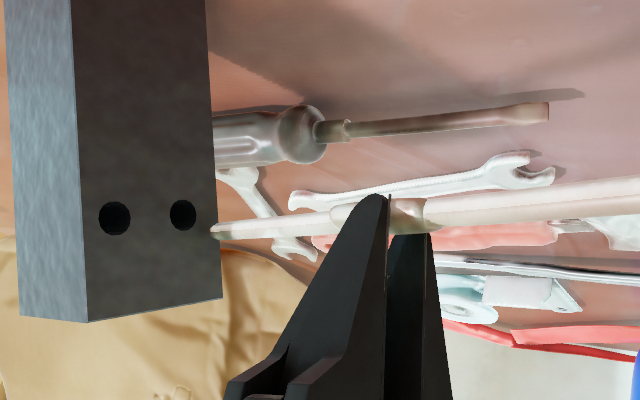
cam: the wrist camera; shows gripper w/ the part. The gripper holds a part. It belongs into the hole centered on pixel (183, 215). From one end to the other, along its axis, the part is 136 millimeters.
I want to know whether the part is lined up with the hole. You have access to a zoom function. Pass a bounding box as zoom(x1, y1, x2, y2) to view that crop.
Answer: zoom(150, 120, 340, 310)
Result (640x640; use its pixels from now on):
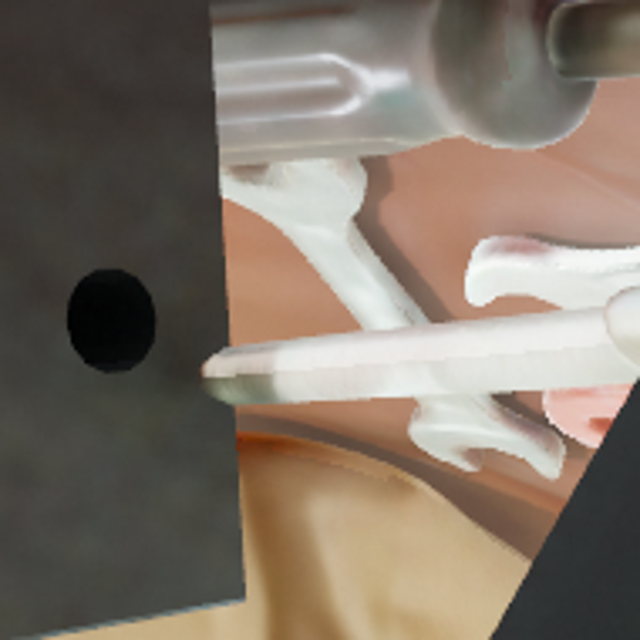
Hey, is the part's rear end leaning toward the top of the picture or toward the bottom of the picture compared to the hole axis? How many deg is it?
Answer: 1° up
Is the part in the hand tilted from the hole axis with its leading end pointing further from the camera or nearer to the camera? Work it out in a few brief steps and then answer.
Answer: If it were straight, the part would be seen about 39° from end-on
It's seen about 26° from end-on
Its rear end leans 39 - 26 = 13° nearer to the camera, so its leading end points further from the camera
So: Further
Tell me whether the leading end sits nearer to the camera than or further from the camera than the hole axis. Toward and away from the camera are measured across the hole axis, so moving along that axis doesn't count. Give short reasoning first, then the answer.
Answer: Leading end at [213, 377], hole at [112, 320]
Gap along the axis ≈ 1.0 mm
Pushed straight in, it lands at [205, 378]
Its miss has a component of 88.8 px further from the camera
Scale that way ≈ 10.67 px/mm
Offset = 88.8 / 10.67 = 8.3 mm
So: Further
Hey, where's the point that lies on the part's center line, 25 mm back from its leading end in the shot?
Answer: [376, 364]
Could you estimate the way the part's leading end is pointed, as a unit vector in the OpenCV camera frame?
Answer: [-0.58, 0.08, 0.81]
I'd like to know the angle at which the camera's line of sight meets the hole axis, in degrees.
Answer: 36
